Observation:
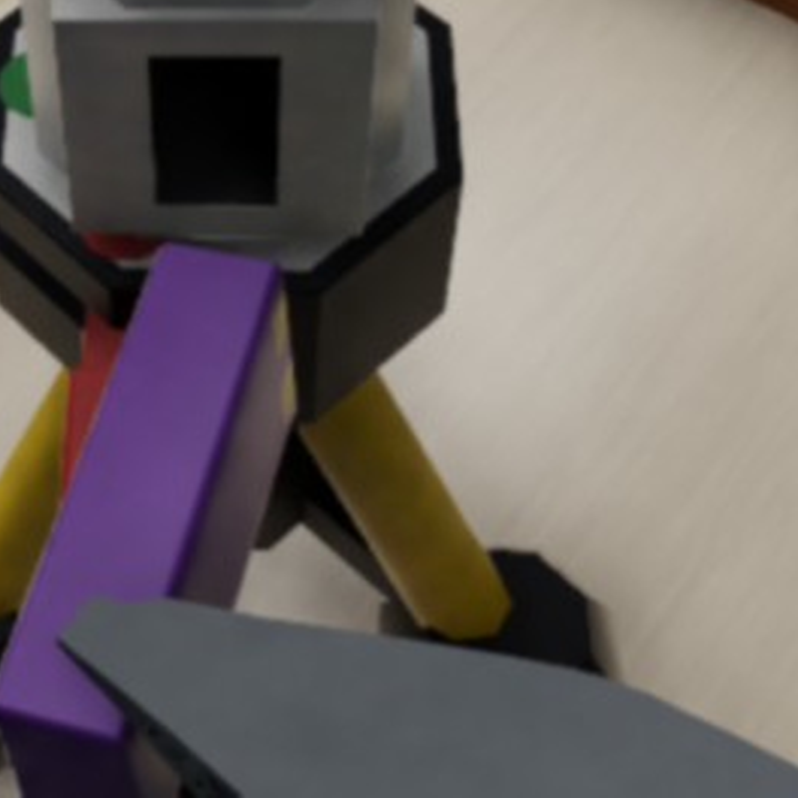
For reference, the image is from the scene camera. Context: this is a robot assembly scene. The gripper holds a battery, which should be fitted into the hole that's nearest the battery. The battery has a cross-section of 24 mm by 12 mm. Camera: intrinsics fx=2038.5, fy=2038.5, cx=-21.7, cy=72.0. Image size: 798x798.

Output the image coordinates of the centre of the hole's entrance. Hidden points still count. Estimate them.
x=215, y=134
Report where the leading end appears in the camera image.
x=232, y=321
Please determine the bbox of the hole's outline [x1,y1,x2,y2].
[146, 55, 282, 208]
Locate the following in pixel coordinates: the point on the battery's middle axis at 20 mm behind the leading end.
x=172, y=495
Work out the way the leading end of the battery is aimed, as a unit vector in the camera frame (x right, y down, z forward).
[0.35, -0.72, 0.60]
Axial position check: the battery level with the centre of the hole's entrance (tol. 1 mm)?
no
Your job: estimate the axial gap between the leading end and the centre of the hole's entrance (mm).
22.7
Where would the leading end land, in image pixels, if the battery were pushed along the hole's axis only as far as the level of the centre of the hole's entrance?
x=233, y=138
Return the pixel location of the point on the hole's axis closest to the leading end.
x=212, y=317
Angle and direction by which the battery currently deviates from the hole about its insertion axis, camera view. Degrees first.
5° counterclockwise
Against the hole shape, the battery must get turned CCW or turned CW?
CW
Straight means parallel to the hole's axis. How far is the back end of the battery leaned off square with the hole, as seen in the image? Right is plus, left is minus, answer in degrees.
-15°
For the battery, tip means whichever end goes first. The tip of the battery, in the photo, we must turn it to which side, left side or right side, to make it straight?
left
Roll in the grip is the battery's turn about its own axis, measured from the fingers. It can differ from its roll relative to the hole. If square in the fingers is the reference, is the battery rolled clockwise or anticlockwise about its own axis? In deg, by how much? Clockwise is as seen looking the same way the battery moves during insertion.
5 degrees anticlockwise
